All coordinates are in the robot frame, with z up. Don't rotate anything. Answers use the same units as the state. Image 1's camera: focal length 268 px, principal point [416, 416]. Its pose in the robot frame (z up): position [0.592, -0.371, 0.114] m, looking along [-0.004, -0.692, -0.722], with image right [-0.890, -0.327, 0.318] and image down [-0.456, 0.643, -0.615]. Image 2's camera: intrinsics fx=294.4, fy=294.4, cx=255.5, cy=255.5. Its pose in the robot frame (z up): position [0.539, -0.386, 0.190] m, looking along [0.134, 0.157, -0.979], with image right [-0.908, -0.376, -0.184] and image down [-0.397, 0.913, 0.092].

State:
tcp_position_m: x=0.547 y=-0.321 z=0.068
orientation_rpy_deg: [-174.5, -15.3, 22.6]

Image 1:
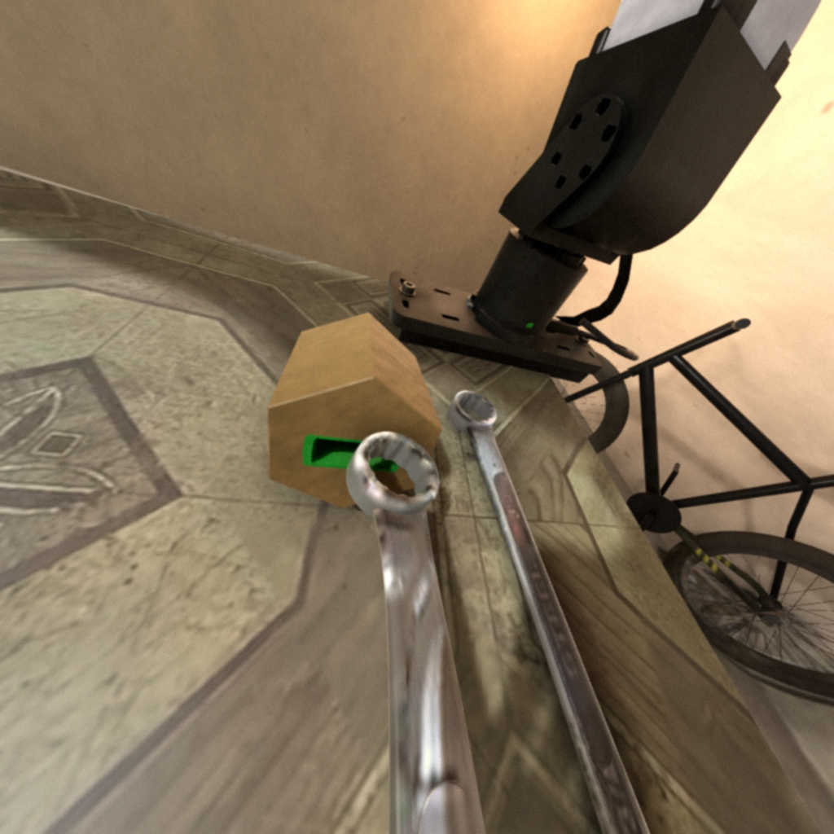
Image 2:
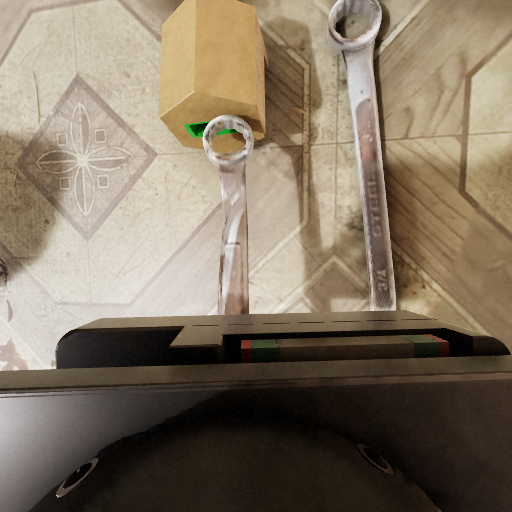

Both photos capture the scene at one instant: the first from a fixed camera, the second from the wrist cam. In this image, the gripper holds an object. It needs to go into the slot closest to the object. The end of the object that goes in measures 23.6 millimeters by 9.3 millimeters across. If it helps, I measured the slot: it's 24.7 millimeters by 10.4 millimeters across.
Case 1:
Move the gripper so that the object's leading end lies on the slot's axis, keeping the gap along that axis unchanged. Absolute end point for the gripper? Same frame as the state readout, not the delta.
x=0.555 y=-0.315 z=0.061
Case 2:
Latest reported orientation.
[-174.5, -15.3, 22.6]
